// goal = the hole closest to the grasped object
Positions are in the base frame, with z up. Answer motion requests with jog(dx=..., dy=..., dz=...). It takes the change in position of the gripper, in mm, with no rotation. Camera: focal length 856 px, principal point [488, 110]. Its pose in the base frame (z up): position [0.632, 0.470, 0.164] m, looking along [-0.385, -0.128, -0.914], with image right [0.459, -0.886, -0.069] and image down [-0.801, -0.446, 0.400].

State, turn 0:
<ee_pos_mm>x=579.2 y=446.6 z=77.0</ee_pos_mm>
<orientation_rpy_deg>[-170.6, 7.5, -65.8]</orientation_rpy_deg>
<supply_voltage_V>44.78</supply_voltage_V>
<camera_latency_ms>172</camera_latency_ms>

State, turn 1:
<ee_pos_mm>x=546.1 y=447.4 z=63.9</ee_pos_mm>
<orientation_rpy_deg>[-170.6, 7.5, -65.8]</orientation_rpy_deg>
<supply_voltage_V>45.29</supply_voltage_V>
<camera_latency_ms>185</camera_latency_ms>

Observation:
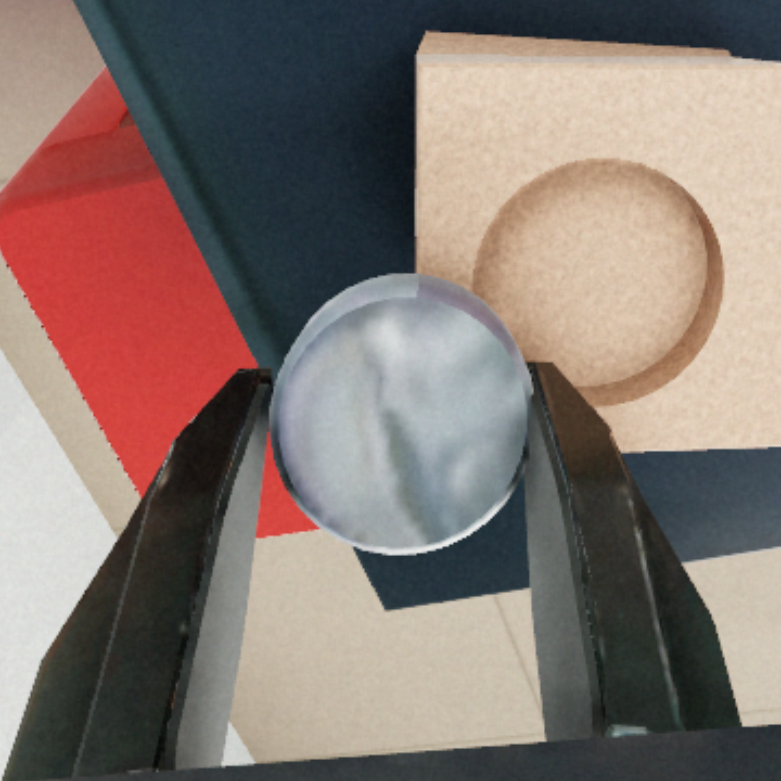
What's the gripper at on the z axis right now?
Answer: 63.9 mm
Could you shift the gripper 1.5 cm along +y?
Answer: jog(dx=0.0, dy=15.0, dz=0.0)
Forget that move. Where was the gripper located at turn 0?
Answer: x=579.2 y=446.6 z=77.0
